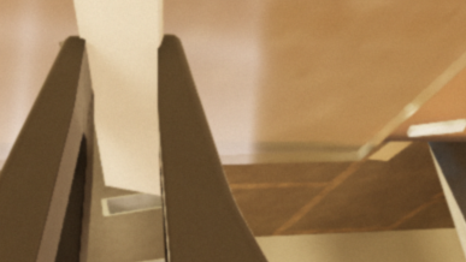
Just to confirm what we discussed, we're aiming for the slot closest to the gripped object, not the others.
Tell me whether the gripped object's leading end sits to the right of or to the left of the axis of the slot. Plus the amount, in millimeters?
Left, 0.4 mm

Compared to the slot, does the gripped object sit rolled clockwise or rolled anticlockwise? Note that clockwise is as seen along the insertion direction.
Clockwise

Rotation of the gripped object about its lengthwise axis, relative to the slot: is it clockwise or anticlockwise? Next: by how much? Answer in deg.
Clockwise, 21°

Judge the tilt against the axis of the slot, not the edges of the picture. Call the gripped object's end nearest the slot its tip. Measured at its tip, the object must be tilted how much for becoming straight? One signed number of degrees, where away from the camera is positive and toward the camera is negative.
+5°

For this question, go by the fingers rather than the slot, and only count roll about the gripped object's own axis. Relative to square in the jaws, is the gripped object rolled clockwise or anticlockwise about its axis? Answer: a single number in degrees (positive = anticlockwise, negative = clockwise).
-11

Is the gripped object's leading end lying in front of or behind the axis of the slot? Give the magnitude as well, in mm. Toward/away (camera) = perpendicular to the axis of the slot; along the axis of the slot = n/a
Behind, 2.8 mm

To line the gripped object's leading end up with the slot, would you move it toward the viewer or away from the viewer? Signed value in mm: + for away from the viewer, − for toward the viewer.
-2.8

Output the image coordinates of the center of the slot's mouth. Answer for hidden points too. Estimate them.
(138, 202)

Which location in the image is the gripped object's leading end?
(134, 185)

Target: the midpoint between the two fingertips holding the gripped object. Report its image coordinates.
(124, 52)

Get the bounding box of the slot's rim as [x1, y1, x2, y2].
[106, 190, 171, 214]

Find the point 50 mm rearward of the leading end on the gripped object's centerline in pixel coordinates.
(117, 36)

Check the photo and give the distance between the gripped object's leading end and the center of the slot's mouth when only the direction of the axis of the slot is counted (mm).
2.5 mm

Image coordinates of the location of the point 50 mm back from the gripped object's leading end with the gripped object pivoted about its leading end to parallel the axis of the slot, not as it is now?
(120, 58)

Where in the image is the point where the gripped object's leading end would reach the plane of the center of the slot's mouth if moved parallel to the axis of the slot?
(135, 190)
